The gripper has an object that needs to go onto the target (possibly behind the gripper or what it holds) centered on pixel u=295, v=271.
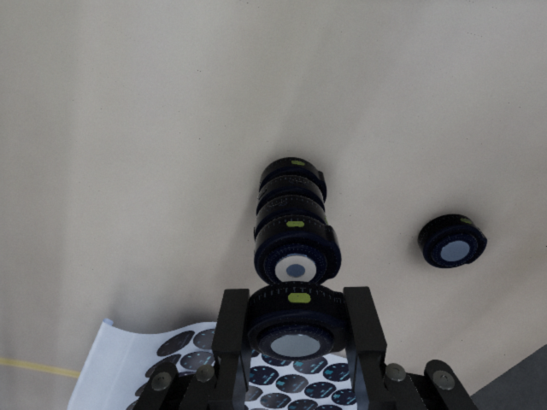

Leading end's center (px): (297, 307)
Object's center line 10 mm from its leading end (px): (298, 339)
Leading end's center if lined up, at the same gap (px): (297, 309)
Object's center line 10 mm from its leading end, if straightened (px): (298, 336)
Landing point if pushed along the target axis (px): (295, 269)

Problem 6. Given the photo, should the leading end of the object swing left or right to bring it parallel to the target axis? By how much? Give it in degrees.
Left, 1.0°

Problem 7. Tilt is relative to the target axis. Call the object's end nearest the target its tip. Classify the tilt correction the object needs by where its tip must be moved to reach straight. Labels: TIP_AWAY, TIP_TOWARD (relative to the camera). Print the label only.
TIP_AWAY

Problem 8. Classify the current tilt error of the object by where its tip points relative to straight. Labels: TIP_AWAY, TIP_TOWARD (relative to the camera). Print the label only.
TIP_TOWARD
